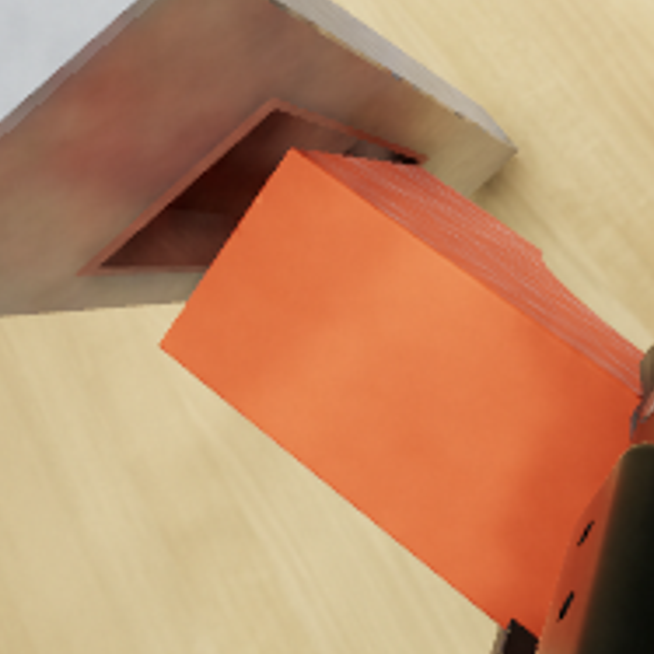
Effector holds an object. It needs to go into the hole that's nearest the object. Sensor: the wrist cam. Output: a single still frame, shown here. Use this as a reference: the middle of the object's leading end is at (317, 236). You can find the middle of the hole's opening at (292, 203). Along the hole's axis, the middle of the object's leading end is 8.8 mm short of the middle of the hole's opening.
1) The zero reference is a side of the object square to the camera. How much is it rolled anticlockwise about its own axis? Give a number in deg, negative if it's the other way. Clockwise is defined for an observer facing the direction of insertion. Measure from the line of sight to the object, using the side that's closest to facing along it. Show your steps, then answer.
Across its leading end, its midline runs from (264, 316) to (369, 158)
Square to the camera, that would run from (255, 317) to (375, 161)
So it's rolled about 14° anticlockwise
=> 14
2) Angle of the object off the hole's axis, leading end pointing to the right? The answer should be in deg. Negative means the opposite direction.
-15
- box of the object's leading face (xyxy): [156, 146, 420, 347]
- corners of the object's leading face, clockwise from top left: (291, 146), (420, 165), (334, 296), (156, 347)
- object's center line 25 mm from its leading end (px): (419, 312)
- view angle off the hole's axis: 71°
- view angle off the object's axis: 73°
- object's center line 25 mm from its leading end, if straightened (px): (393, 339)
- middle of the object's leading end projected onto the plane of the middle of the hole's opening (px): (292, 202)
